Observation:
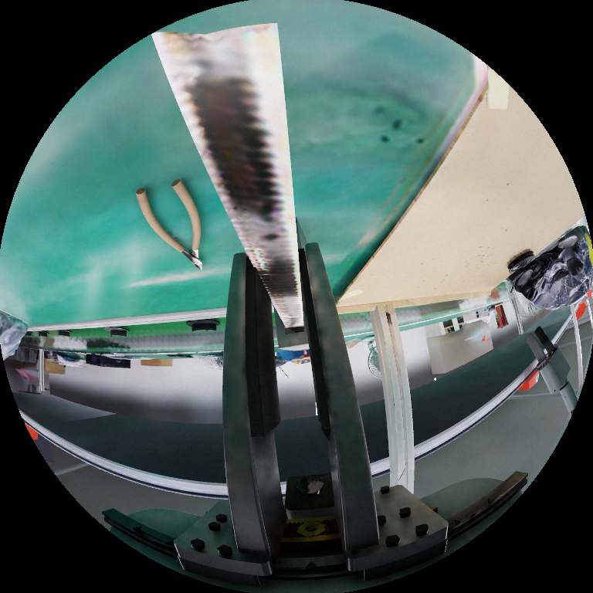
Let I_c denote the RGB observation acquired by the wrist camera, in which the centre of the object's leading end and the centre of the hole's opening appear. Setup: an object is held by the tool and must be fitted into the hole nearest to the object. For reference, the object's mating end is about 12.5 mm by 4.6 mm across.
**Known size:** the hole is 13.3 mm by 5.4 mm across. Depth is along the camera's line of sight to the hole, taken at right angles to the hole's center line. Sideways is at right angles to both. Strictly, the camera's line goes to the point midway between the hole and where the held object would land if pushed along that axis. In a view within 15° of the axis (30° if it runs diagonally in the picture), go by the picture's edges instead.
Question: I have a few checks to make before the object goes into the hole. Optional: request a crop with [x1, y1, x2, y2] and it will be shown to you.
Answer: [240, 270, 340, 370]
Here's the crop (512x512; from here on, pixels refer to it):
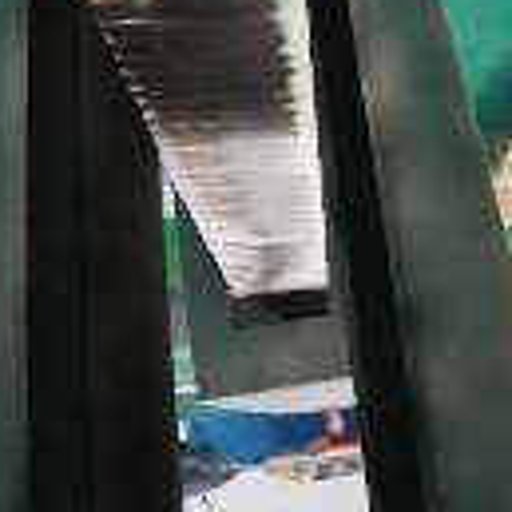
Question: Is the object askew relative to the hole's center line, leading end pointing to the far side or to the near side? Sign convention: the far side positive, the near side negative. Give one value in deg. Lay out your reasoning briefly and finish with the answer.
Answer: Leading end at (279, 272)
50 mm back along its center line: (243, 129)
If it were straight, that would be at (120, 177)
The difference has a component of 77.0 px to the near side
At about 10.62 px/mm, that's 77.0 / 10.62 = 7.3 mm
Its rear end leans asin(7.3 / 50) = 8° that way, so its leading end points to the far side
=> +8
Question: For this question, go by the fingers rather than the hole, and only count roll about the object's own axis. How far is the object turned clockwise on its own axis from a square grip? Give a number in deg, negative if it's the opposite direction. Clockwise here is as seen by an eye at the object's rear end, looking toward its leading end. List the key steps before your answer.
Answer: Across its leading end, its midline runs from (233, 278) to (325, 266)
Square in the fingers, that would run from (233, 278) to (325, 267)
So it's rolled about 0°
=> 0
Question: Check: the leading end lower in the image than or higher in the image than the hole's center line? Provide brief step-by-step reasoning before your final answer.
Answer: Leading end at (279, 272), hole at (277, 303)
Gap along the axis ≈ 2.7 mm
Pushed straight in, it lands at (284, 276)
Its miss has a component of 27.3 px toward the top of the picture
Scale that way ≈ 7.63 px/mm
Offset = 27.3 / 7.63 = 3.6 mm
=> higher
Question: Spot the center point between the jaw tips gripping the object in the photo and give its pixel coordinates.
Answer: (211, 23)
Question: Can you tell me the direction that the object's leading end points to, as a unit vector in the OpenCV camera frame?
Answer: [0.05, 0.36, 0.93]
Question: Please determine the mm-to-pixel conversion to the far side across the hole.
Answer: 7.3
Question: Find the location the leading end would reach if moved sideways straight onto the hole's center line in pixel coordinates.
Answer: (272, 300)
